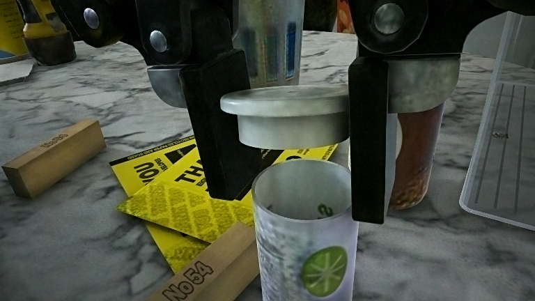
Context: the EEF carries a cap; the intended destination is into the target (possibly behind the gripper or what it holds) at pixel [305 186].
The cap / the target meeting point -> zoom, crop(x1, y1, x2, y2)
crop(190, 30, 440, 280)
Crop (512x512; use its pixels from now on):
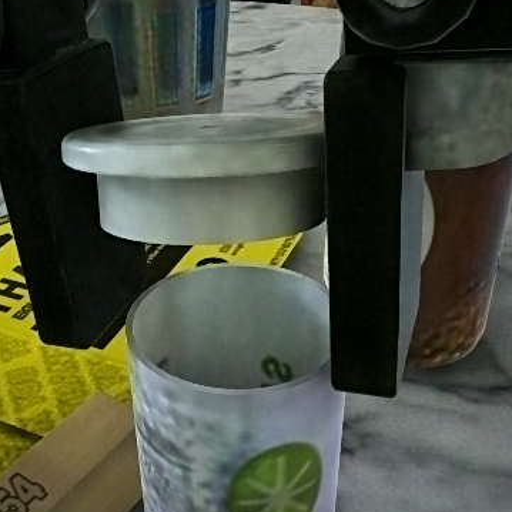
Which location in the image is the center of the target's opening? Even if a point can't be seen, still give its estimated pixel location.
(236, 320)
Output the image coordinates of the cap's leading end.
(212, 216)
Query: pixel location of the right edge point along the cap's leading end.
(325, 212)
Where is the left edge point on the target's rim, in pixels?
(132, 320)
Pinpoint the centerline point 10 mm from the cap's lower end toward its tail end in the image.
(209, 134)
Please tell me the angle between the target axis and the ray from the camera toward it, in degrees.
54
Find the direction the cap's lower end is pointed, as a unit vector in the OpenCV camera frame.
[0.05, 0.96, 0.26]
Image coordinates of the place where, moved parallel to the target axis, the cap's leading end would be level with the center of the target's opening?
(214, 321)
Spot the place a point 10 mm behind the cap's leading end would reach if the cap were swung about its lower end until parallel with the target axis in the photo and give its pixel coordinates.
(210, 139)
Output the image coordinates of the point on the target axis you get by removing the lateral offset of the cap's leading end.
(235, 214)
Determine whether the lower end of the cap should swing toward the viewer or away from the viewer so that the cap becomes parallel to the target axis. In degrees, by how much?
15° away
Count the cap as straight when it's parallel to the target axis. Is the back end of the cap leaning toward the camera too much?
No
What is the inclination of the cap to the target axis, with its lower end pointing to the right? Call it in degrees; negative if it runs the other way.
1
